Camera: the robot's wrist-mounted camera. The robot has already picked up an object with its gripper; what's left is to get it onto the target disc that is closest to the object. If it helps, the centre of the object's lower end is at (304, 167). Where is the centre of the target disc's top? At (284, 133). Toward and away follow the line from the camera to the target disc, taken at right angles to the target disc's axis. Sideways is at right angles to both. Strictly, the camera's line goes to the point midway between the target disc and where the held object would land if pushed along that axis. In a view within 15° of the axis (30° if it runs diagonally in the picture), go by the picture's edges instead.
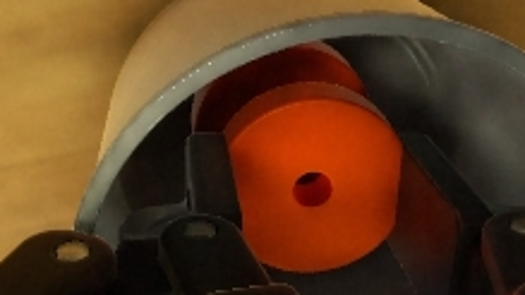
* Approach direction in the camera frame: [-0.03, -0.39, 0.92]
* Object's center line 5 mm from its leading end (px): (308, 178)
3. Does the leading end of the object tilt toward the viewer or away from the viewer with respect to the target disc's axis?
Away
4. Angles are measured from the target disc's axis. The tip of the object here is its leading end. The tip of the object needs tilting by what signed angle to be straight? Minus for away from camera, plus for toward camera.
+3.1°
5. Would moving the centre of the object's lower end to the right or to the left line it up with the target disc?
Left
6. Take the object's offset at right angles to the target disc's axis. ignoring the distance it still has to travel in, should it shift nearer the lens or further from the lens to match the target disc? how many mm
nearer the lens, 6 mm
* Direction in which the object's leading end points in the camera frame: [0.00, -0.35, 0.94]
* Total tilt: 3.2°
